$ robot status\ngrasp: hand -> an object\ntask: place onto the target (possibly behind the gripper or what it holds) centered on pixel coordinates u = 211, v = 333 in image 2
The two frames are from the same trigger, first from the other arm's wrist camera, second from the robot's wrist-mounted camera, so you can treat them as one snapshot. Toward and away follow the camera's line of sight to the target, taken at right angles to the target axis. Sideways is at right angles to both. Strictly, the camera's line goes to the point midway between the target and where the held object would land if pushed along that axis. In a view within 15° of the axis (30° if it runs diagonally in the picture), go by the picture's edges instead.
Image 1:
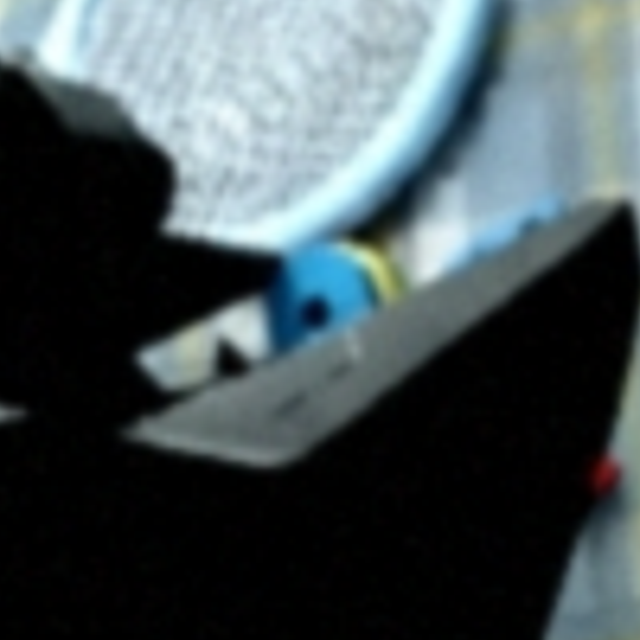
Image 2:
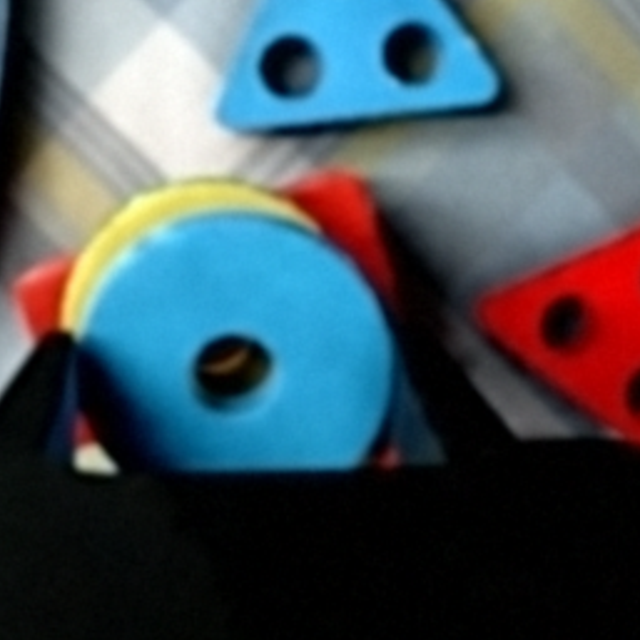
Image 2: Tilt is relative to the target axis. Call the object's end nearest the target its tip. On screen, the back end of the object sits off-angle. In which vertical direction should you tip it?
Up
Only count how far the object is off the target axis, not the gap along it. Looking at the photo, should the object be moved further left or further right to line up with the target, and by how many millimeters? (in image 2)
Further left, 3.1 mm
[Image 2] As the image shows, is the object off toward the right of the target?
Yes
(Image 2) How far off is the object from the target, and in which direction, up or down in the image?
2.5 mm down
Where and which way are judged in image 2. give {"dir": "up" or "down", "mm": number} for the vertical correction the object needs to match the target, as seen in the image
{"dir": "up", "mm": 2.5}
